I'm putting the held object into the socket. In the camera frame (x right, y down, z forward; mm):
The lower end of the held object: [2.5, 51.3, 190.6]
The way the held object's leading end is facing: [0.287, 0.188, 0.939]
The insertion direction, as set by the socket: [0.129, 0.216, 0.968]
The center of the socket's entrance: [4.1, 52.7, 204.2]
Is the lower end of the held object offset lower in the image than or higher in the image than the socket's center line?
Lower

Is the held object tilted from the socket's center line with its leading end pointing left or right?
Right

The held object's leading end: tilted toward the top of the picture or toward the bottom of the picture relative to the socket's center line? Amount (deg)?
Up, 1°
